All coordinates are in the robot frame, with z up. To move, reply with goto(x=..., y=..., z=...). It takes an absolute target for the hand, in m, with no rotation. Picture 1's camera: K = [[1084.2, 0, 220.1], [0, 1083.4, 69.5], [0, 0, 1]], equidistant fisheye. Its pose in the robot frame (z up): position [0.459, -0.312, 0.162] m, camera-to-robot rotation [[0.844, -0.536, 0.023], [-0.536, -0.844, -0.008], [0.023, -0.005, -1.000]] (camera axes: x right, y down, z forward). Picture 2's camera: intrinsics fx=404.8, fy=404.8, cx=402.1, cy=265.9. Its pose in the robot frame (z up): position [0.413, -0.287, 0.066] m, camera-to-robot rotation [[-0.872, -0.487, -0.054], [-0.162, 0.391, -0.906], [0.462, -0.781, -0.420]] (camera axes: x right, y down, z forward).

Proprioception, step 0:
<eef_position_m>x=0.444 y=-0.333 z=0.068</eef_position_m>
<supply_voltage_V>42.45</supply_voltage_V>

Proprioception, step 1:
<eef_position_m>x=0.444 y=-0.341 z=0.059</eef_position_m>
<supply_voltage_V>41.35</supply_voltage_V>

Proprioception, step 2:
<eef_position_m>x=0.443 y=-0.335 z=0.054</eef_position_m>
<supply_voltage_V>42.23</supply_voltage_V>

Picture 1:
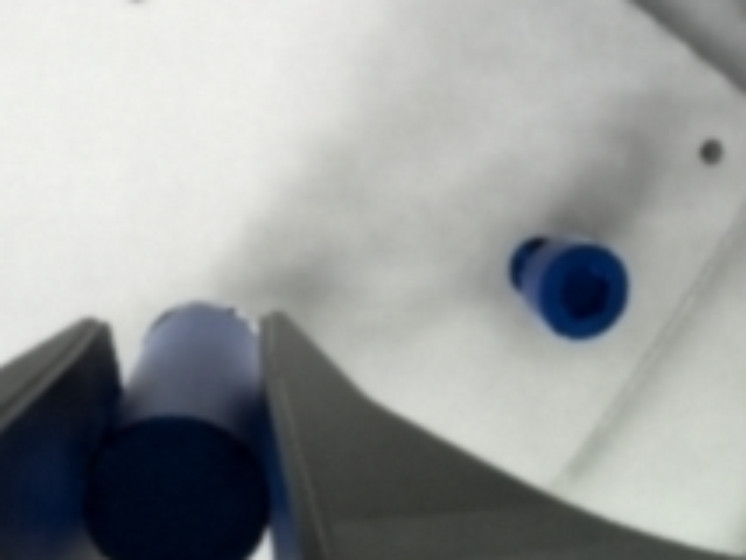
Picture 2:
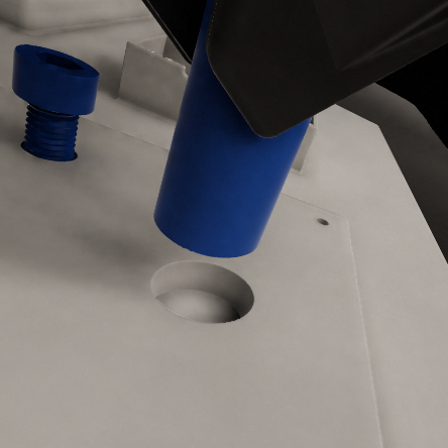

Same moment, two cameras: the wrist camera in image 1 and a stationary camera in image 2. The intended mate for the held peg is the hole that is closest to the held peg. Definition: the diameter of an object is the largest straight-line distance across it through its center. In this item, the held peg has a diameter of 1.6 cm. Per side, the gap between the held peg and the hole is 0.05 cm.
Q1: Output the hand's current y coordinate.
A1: -0.335 m
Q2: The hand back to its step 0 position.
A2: goto(x=0.444, y=-0.333, z=0.068)
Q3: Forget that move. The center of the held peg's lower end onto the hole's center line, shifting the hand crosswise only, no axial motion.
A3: goto(x=0.441, y=-0.338, z=0.054)
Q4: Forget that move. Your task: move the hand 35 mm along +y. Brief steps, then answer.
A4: Now at x=0.443 y=-0.335 z=0.054
Move by x=0.000 y=0.035 z=0.000
x: 0.443 + 0.000 = 0.443
y: -0.335 + 0.035 = -0.300
z: 0.054 + 0.000 = 0.054
=> goto(x=0.443, y=-0.300, z=0.054)
